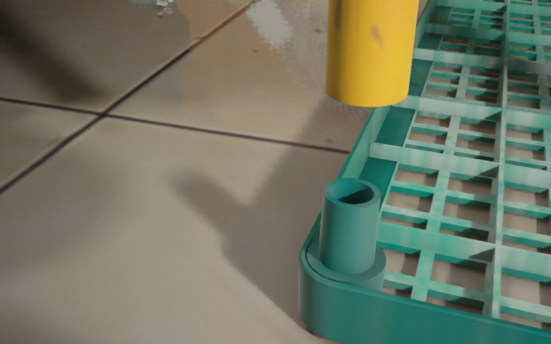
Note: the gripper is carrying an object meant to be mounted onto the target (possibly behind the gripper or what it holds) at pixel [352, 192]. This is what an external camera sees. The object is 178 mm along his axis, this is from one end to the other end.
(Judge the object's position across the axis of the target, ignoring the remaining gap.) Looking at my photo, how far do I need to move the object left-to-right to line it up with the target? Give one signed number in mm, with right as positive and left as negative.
-1.1 mm
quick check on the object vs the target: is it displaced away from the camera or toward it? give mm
toward the camera, 7.1 mm
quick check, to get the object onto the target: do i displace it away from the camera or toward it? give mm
away from the camera, 7.1 mm
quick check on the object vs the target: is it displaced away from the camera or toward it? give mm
toward the camera, 7.1 mm
